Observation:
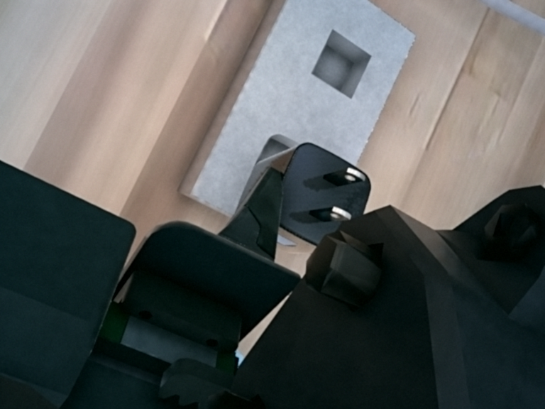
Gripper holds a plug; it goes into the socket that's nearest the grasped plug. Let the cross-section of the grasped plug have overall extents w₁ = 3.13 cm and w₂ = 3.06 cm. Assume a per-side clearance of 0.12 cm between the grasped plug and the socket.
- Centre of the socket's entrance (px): (287, 178)
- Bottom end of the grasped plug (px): (277, 206)
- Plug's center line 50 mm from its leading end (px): (343, 194)
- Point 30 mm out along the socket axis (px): (315, 179)
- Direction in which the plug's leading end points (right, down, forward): [-0.38, 0.08, 0.92]
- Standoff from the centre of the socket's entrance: 30.4 mm
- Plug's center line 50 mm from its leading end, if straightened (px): (336, 218)
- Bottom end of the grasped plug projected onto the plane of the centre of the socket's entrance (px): (253, 202)
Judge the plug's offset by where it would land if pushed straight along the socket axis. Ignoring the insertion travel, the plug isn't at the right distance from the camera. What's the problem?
It's too close to the camera.
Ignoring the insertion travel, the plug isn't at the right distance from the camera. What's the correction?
Move it farther from the camera.
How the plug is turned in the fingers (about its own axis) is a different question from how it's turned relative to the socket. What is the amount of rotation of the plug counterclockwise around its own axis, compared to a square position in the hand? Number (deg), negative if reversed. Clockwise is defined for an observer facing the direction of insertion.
1
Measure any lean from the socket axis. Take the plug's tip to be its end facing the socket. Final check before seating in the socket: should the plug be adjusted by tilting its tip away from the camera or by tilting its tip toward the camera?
It should be adjusted by tilting its tip 2° away from the camera.
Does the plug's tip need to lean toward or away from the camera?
It needs to lean away from the camera.
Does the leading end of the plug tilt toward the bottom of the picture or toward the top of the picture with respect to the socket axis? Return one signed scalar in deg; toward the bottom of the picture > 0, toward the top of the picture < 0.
8
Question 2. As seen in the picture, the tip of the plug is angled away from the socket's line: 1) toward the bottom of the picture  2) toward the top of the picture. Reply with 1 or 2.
1
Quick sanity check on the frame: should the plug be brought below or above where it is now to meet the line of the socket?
Above
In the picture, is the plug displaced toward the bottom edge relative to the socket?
Yes
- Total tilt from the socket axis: 9°
